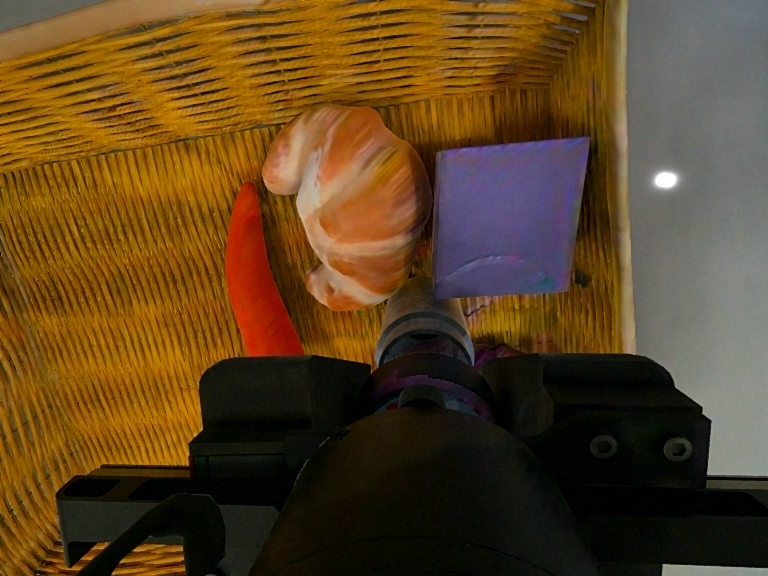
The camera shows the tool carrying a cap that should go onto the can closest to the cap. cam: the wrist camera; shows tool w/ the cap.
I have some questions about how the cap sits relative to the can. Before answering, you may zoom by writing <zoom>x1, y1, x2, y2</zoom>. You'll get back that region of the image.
<zoom>320, 320, 540, 540</zoom>
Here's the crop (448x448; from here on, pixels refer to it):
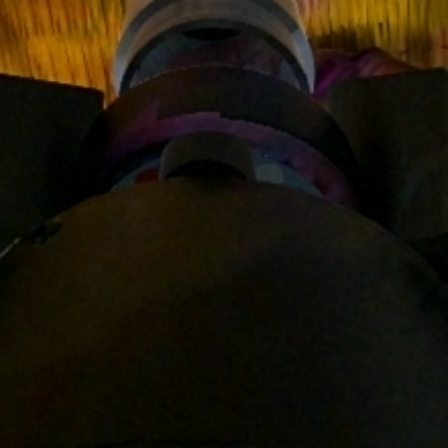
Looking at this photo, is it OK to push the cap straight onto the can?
No. Swing the cap's back end 3 degrees closer to the camera, pivoting on its leading end. Then guide it straight on.
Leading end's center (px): [215, 188]
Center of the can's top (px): [214, 107]
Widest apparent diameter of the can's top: 195 px
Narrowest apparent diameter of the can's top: 173 px
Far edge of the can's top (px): [216, 192]
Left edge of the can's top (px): [116, 109]
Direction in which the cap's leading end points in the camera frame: [0.09, -0.34, 0.94]
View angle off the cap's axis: 36 degrees
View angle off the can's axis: 28 degrees
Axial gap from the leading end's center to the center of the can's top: 0.0285 m
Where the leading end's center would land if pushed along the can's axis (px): [212, 109]
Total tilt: 3 degrees
